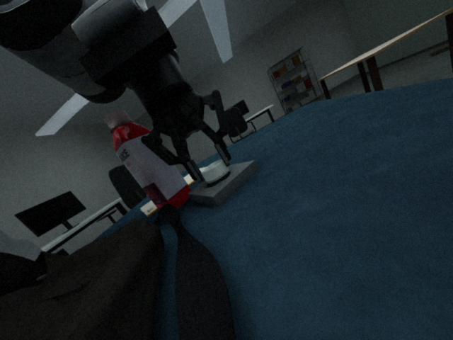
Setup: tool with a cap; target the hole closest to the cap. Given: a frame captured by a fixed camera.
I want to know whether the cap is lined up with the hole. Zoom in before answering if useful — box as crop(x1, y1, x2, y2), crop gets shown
crop(180, 120, 280, 220)
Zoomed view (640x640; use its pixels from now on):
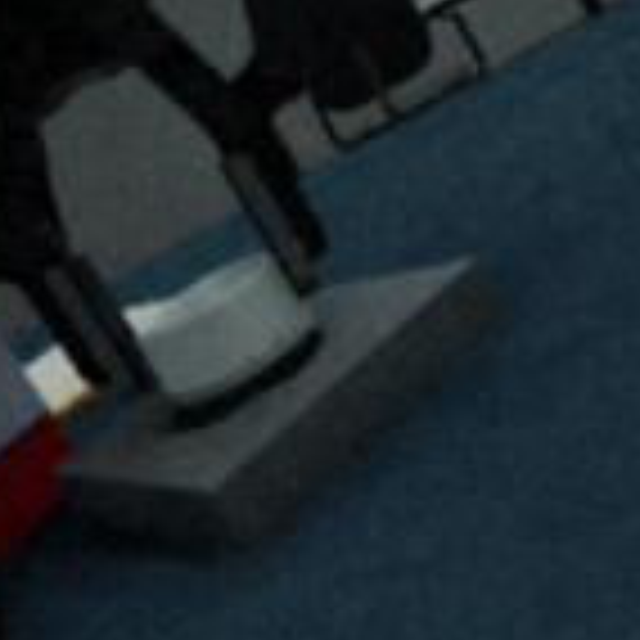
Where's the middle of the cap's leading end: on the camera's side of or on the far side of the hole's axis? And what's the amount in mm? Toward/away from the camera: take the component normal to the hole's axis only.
Unclear from this view: somewhere between 2.0 mm to the far side and 20.0 mm to the far side. A closer look or another angle would help.
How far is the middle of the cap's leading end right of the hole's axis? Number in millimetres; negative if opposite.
+2.0
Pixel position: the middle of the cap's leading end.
(243, 358)
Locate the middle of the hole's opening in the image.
(246, 378)
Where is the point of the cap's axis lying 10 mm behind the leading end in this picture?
(222, 325)
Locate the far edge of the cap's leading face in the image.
(234, 343)
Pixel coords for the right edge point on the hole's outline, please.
(323, 330)
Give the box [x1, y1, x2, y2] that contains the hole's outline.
[169, 328, 324, 432]
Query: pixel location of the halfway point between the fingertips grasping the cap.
(216, 321)
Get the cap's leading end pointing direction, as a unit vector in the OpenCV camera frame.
[0.51, 0.83, 0.23]
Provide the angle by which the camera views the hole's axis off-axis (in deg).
75.0
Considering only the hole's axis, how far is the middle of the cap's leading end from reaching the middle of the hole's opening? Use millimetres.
2.9 mm
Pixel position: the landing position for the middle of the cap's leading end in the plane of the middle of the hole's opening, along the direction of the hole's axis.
(249, 367)
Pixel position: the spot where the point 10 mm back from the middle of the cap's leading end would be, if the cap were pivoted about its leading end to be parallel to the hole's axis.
(222, 324)
